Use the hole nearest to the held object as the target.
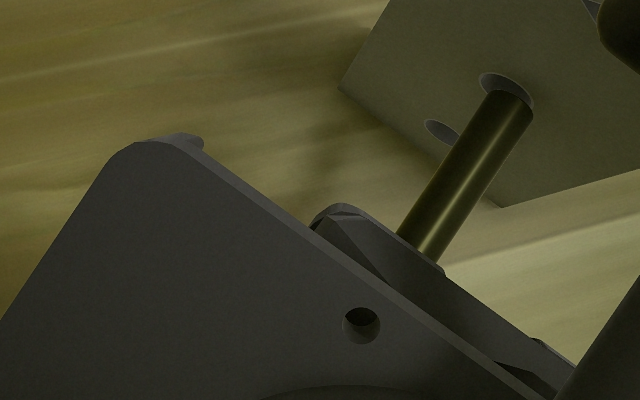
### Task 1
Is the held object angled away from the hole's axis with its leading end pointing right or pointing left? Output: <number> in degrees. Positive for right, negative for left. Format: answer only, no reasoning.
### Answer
-1
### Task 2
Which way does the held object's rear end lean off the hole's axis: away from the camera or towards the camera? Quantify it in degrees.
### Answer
Towards, 1°
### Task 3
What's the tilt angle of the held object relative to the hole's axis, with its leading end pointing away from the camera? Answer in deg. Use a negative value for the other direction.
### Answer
1
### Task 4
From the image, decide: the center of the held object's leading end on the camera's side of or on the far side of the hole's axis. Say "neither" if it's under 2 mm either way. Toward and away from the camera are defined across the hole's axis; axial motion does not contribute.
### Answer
Camera's side
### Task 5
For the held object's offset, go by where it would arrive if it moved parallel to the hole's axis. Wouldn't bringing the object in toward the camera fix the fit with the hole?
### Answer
No
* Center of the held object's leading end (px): (511, 104)
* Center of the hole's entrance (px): (505, 92)
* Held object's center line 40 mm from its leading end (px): (431, 228)
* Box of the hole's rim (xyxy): [480, 73, 531, 110]
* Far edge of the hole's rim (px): (499, 102)
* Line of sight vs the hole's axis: 64°
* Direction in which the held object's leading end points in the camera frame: [0.56, -0.80, 0.21]
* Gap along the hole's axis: 6.3 mm
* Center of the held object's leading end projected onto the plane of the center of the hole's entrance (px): (523, 86)
